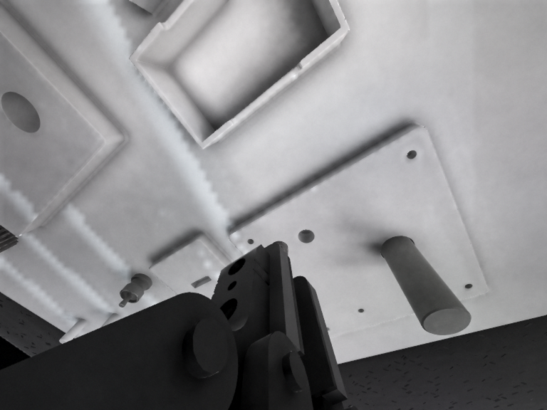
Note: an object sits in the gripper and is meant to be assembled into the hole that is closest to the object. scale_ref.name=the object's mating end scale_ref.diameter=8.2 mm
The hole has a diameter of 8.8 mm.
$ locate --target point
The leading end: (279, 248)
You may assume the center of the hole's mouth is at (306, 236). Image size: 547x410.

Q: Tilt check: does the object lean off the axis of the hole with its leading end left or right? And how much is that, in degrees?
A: 1° left
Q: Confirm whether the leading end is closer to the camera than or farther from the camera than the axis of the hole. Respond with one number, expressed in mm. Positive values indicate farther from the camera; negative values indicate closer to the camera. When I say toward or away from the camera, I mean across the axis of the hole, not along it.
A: -7.2
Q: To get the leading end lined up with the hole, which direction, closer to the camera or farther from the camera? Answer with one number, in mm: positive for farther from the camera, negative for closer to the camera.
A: 7.2
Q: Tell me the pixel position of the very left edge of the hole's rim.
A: (297, 236)
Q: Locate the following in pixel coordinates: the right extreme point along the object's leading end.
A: (288, 248)
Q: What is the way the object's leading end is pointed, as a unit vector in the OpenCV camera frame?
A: [0.08, -0.42, 0.90]
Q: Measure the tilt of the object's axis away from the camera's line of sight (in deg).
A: 37
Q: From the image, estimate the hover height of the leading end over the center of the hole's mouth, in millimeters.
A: 20.2
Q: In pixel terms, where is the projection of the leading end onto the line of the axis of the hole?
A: (307, 261)
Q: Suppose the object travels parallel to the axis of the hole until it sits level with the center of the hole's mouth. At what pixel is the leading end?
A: (282, 224)
